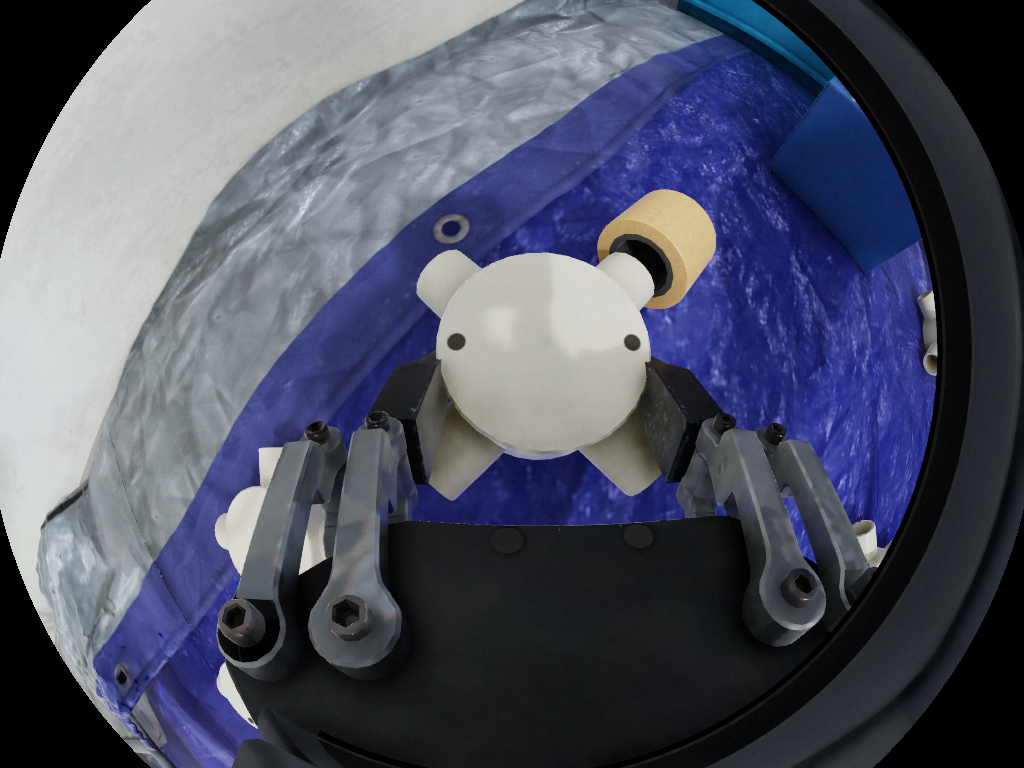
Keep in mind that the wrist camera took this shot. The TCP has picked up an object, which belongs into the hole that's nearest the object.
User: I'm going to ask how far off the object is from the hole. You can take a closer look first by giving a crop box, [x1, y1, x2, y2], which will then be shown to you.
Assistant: [460, 190, 700, 430]
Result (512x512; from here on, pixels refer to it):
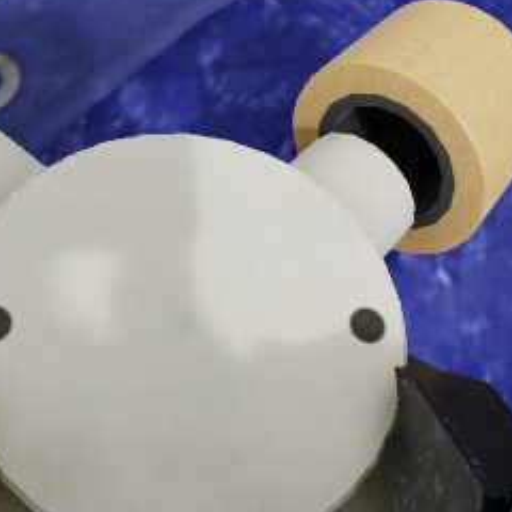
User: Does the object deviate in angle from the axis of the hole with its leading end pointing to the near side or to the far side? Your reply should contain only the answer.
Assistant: near side
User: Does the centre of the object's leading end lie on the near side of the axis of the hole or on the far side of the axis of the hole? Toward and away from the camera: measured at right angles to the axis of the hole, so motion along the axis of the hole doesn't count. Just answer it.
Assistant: far side
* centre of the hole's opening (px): (384, 163)
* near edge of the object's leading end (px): (390, 156)
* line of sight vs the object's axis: 53 degrees
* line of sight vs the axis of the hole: 44 degrees
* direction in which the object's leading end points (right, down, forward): [0.70, -0.68, 0.20]
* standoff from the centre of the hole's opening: 7.0 mm
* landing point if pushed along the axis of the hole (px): (379, 167)
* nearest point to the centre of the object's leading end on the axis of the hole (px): (366, 181)
